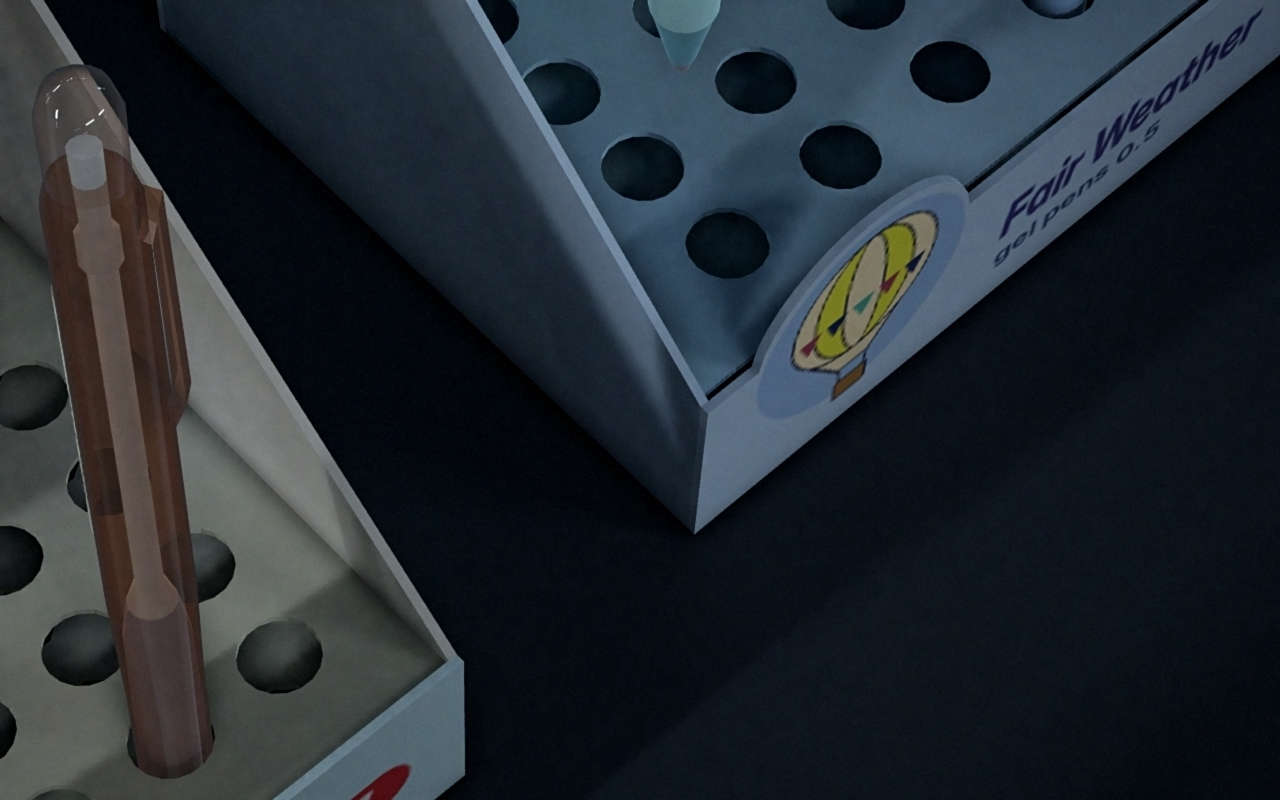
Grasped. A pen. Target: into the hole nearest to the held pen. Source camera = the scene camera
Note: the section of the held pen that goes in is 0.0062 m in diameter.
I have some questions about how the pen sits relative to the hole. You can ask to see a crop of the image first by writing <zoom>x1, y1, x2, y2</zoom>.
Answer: <zoom>560, 20, 840, 300</zoom>
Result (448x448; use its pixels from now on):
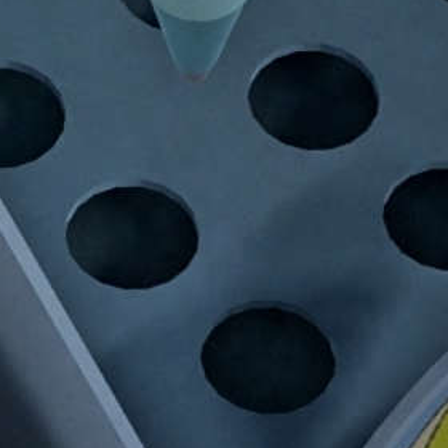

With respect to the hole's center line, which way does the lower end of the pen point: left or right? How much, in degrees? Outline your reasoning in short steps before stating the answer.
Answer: Lower end at (194, 72)
10 mm back along its center line: (197, 1)
If it were straight, that would be at (198, 1)
The difference has a component of 1.5 px left
At about 12.26 px/mm, that's 1.5 / 12.26 = 0.1 mm
Its tail end leans asin(0.1 / 10) = 1° that way, so its lower end points right
So: Right, 1°

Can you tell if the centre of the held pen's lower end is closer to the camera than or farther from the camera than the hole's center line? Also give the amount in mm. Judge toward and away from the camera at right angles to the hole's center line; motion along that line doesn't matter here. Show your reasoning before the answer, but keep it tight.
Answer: Lower end at (194, 72), hole at (132, 234)
Gap along the axis ≈ 25.4 mm
Pushed straight in, it lands at (183, 241)
Its miss has a component of 3.8 px closer to the camera
Scale that way ≈ 9.59 px/mm
Offset = 3.8 / 9.59 = 0.4 mm
So: Closer, 0.4 mm

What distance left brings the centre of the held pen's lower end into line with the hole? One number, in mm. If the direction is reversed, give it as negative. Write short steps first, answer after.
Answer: Lower end at (194, 72), hole at (132, 234)
Gap along the axis ≈ 25.4 mm
Pushed straight in, it lands at (183, 241)
Its miss has a component of 51.5 px right
Scale that way ≈ 11.48 px/mm
Offset = 51.5 / 11.48 = 4.5 mm
So: 4.5
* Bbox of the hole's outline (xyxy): [64, 178, 199, 290]
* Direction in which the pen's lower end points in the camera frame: [-0.01, 0.50, 0.87]
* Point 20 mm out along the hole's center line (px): (138, 102)
